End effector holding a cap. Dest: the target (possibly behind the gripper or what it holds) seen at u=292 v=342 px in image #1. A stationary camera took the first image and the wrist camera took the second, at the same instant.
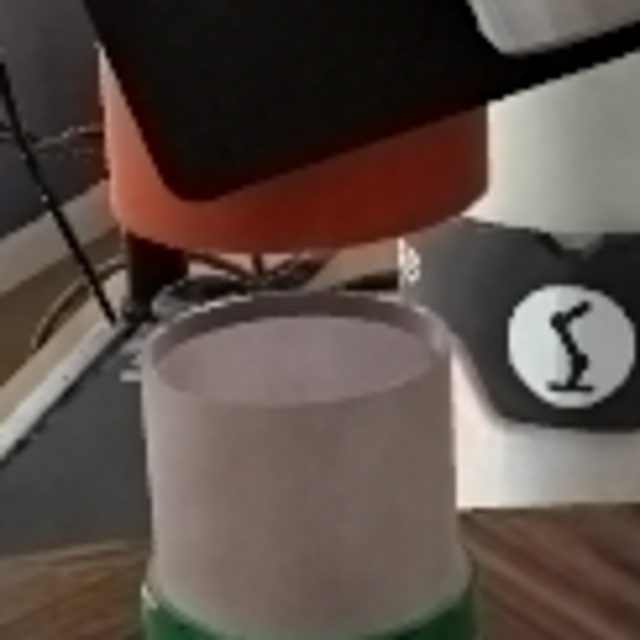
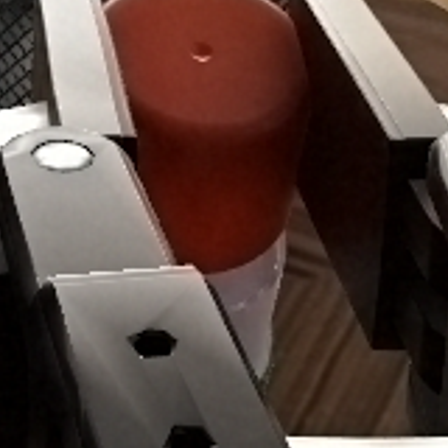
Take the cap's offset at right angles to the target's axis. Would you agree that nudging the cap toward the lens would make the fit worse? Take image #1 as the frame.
Yes

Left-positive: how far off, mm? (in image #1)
-1 mm

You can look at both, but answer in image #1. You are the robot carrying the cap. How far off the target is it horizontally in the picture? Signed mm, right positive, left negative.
+1 mm

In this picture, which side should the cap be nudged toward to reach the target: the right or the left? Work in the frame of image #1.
It should be nudged toward the left.
